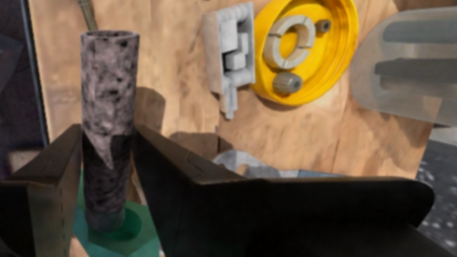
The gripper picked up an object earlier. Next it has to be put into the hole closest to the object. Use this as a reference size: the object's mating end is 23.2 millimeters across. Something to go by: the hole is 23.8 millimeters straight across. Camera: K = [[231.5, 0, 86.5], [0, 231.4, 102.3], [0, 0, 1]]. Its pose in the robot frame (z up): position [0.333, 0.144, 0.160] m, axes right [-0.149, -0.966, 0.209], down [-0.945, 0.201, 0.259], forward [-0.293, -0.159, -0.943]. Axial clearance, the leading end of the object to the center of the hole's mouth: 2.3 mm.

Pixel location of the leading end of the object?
(104, 215)

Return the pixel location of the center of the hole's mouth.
(120, 222)

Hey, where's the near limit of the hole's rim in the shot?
(122, 241)

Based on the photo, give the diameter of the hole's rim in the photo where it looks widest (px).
43

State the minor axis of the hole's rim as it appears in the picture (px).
34

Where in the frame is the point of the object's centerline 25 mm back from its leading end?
(105, 181)

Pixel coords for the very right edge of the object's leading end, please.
(124, 216)

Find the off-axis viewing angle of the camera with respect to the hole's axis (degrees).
45.8

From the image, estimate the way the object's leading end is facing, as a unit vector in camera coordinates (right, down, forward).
[0.01, 0.91, 0.41]

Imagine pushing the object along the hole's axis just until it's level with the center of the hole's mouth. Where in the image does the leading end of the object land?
(104, 219)

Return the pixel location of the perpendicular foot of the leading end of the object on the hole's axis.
(119, 219)

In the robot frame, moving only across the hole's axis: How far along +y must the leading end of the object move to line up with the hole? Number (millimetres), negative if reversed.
-7

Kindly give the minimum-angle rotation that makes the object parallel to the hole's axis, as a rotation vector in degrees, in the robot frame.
[0, 8, 3]

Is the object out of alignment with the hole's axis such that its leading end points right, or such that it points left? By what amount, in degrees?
5.2 degrees left

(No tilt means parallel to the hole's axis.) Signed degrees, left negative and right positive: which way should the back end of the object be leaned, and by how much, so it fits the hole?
-5.2°

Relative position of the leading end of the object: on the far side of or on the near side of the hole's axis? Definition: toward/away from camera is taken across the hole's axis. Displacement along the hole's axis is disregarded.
Far side

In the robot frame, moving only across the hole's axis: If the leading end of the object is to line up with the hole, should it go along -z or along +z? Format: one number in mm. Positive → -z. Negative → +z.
-5

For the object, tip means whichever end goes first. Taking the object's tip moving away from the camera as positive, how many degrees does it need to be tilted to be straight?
-7.3°

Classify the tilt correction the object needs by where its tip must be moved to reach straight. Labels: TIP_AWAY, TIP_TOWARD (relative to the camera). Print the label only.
TIP_TOWARD

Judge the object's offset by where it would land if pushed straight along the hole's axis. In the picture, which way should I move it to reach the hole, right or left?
right

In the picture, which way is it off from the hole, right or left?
left

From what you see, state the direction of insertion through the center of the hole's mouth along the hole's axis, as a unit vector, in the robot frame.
[-1.00, 0.05, 0.00]

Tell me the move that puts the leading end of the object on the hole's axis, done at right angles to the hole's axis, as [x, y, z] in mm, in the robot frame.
[-0.4, -7.4, 4.9]
